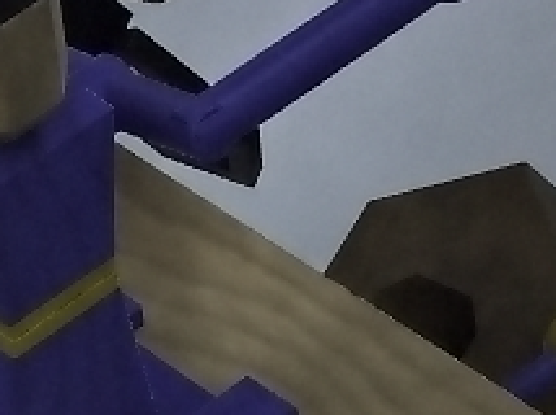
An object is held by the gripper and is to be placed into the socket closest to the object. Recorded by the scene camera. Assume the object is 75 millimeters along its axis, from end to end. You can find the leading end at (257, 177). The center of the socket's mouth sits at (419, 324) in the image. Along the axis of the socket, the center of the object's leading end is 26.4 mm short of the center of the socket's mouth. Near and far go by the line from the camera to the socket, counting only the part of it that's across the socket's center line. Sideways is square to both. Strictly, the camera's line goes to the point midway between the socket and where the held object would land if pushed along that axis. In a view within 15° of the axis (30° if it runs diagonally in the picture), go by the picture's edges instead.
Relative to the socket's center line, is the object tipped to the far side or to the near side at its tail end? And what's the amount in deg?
Far side, 9°
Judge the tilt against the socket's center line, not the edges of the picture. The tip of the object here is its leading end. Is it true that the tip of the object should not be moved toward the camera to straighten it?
Yes
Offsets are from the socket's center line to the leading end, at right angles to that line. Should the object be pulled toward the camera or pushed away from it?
pulled
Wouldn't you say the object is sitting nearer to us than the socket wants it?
No
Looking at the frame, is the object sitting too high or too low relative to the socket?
Too high
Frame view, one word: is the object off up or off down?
up
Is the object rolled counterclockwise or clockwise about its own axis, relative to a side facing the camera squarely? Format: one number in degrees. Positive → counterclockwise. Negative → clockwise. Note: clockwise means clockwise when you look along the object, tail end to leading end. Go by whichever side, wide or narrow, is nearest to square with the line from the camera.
27
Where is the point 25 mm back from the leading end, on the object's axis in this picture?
(97, 50)
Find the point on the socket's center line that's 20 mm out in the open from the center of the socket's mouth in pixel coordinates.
(312, 238)
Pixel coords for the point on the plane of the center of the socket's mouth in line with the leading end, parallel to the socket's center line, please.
(400, 291)
